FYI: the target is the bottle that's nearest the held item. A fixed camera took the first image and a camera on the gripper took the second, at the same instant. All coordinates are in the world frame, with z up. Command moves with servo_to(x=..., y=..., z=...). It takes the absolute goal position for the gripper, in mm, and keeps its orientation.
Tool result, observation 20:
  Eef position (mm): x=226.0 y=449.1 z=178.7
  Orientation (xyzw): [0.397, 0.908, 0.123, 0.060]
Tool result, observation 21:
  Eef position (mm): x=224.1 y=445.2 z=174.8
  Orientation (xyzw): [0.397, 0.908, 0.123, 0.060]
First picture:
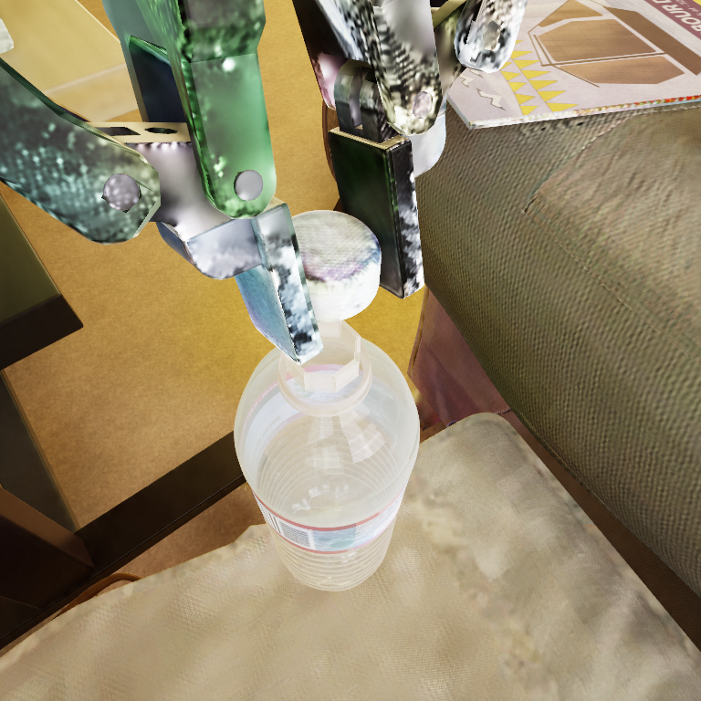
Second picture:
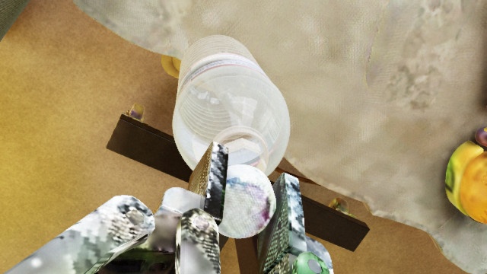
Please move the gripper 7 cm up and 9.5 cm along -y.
servo_to(x=224.1, y=350.2, z=244.8)
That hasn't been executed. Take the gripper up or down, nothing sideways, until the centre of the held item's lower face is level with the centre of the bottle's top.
servo_to(x=224.1, y=445.2, z=152.0)
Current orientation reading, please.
[0.397, 0.908, 0.123, 0.060]
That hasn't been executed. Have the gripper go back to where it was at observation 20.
servo_to(x=226.0, y=449.1, z=178.7)
